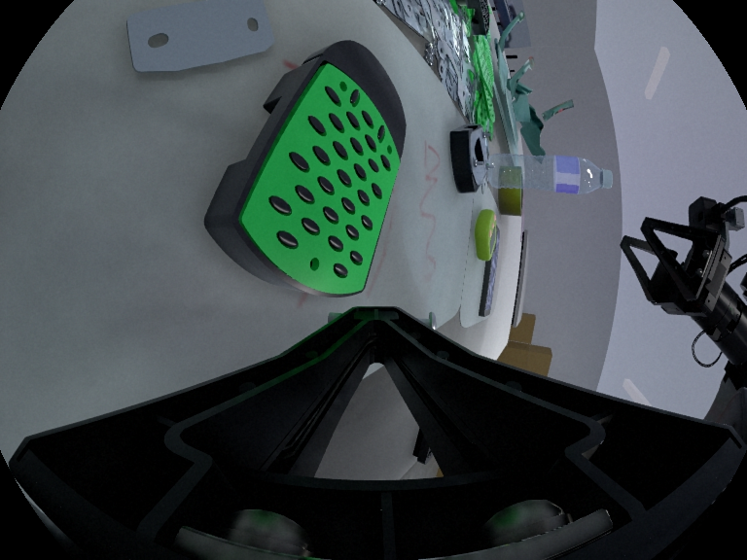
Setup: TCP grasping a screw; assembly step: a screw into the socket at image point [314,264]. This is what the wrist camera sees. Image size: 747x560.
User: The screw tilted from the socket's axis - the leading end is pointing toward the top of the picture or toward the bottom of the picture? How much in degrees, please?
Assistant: 7° down
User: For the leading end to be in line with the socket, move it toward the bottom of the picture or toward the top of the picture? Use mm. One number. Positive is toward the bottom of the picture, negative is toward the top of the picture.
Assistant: -15.5
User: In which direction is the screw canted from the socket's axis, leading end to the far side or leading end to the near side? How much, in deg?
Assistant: 24° to the near side
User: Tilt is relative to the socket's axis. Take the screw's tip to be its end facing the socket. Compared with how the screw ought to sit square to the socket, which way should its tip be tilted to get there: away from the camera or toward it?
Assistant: Away from the camera
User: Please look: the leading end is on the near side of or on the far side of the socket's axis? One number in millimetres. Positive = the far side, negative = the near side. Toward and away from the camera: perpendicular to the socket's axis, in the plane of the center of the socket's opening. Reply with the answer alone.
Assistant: -0.2
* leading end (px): [329, 318]
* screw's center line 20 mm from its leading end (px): [397, 323]
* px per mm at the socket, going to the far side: 2.2
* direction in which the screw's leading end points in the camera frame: [-0.99, -0.05, 0.13]
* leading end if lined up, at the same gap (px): [340, 267]
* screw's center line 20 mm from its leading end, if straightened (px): [388, 334]
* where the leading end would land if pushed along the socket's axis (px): [304, 311]
